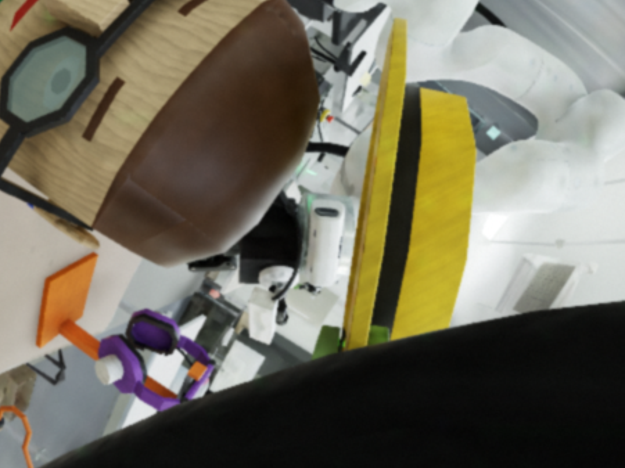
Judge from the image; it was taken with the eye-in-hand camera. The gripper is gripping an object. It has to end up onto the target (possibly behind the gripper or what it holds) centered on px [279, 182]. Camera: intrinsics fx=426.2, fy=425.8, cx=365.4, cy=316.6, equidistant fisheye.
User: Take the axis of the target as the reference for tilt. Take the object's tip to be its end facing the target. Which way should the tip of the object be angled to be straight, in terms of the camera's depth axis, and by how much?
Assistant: Toward the camera, 1.6°
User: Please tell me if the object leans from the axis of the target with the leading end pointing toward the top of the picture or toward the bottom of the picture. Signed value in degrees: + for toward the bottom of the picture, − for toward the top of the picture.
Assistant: 25.1
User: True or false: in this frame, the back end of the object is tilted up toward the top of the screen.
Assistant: True
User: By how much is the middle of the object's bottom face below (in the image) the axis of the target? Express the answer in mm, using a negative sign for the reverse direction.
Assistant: 0.7
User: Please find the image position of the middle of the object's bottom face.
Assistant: [357, 233]
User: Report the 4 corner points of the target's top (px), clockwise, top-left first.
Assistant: [310, 128], [305, 157], [254, 230], [248, 214]
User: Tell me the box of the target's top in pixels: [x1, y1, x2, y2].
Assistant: [248, 128, 310, 230]
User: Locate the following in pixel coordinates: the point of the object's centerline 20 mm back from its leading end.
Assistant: [398, 240]
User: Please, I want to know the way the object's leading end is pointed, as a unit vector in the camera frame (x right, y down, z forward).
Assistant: [-0.99, -0.14, -0.06]
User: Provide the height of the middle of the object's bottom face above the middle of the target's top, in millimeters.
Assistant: 45.2 mm
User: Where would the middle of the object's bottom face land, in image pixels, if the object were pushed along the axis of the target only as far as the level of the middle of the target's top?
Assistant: [279, 183]
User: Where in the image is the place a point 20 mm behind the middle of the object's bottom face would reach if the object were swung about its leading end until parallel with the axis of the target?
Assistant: [392, 256]
